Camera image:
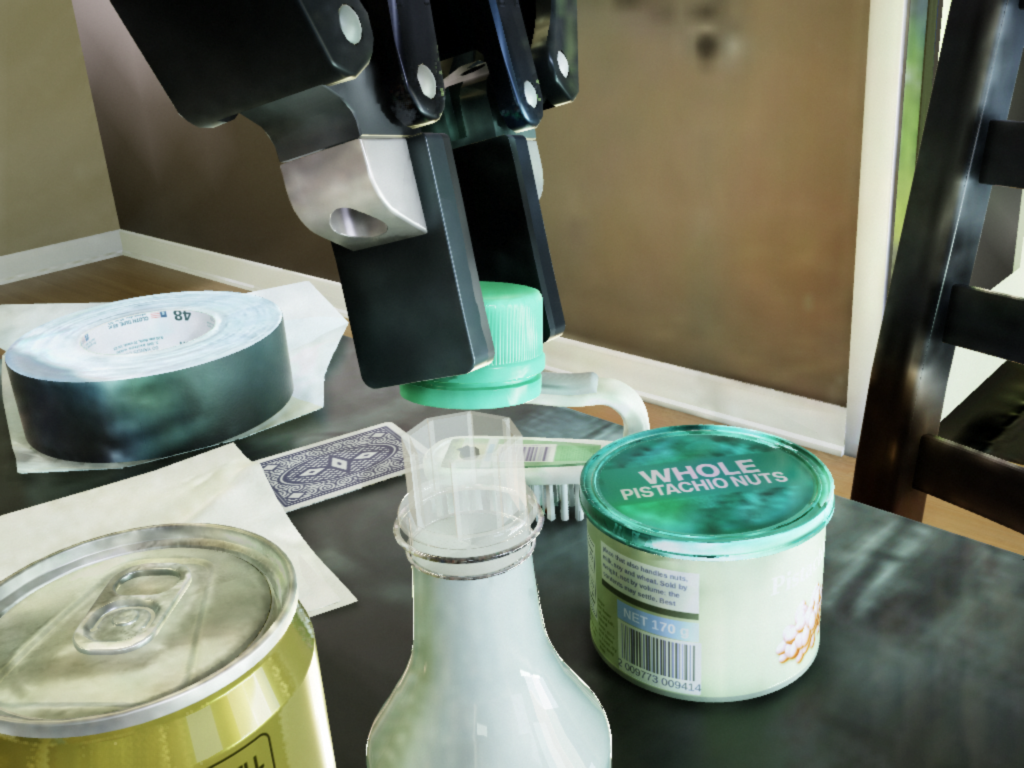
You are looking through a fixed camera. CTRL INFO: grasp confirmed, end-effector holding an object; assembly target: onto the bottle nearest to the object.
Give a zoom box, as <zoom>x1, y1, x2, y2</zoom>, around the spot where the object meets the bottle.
<zoom>330, 270, 590, 530</zoom>
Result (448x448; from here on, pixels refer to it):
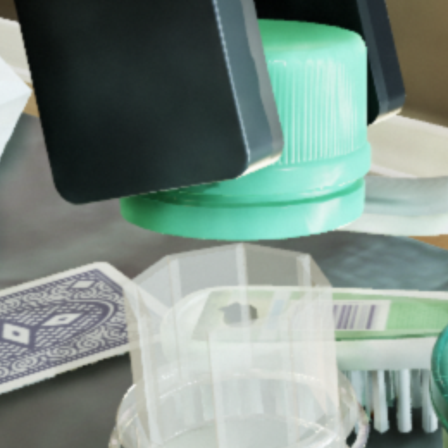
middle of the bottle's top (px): (226, 285)
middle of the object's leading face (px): (242, 210)
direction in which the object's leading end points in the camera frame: [0.00, 0.97, 0.23]
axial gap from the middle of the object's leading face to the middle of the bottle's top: 5 mm
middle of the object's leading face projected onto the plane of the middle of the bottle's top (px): (245, 254)
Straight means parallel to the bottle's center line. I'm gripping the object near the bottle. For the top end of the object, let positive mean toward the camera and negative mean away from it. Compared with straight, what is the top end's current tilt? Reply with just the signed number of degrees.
-9
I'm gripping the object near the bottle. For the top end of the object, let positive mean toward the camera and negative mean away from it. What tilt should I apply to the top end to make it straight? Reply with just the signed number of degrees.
9
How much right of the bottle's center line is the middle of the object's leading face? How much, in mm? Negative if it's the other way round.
2
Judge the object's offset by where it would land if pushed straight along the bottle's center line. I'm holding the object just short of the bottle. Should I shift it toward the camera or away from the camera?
I should shift it toward the camera.
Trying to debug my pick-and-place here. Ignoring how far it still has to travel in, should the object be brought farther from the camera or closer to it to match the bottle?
Closer
